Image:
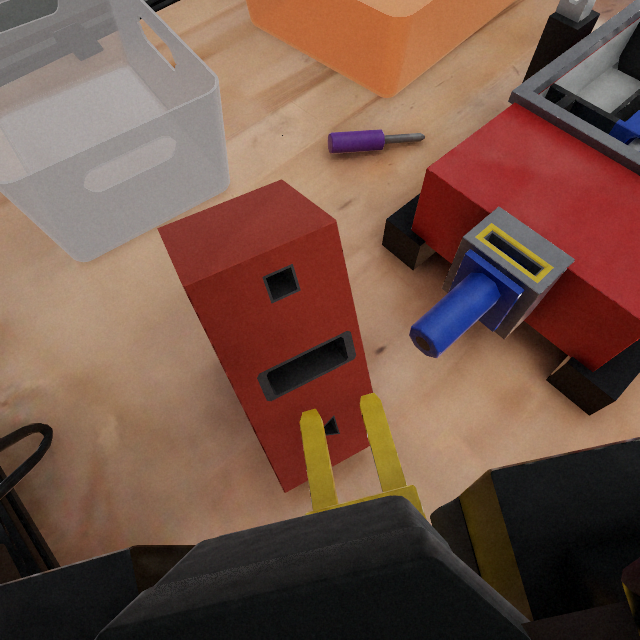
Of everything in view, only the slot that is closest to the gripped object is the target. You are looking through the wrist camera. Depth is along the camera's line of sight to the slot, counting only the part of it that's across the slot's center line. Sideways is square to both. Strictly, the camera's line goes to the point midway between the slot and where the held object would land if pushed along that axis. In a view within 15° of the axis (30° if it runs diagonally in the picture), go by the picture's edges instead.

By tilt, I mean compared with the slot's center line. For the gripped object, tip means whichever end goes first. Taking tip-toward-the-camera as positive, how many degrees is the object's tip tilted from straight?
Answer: 3.7 degrees
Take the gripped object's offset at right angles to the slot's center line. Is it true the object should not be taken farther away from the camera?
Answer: No
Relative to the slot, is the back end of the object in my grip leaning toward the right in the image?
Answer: No
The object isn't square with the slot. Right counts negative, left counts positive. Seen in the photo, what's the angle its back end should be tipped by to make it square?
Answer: -18.8°
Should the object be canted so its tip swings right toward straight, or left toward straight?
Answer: Left
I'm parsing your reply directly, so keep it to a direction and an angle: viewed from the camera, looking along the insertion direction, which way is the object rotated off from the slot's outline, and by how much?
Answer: counterclockwise 3.1°
